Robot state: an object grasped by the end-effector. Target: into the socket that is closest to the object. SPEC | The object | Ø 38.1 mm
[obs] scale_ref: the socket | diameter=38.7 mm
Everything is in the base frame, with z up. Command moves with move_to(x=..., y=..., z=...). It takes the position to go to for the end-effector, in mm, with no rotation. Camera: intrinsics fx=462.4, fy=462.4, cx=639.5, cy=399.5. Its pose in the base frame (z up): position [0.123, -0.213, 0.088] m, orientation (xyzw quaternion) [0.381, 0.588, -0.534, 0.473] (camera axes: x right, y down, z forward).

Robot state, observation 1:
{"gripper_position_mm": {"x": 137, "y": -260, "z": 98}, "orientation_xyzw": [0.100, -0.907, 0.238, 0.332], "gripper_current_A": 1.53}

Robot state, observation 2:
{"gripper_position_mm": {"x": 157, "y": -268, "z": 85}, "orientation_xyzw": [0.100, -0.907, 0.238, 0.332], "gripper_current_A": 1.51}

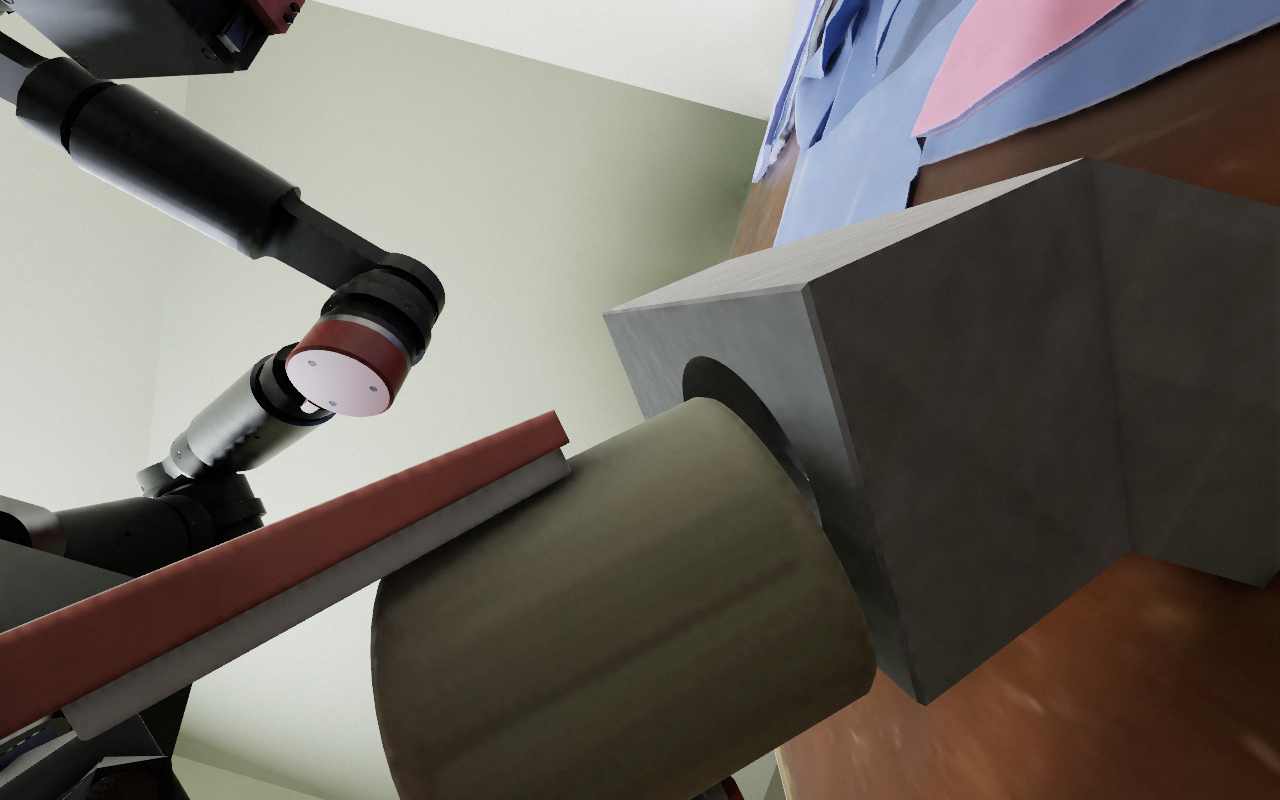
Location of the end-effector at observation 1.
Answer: {"x": 137, "y": -260, "z": 98}
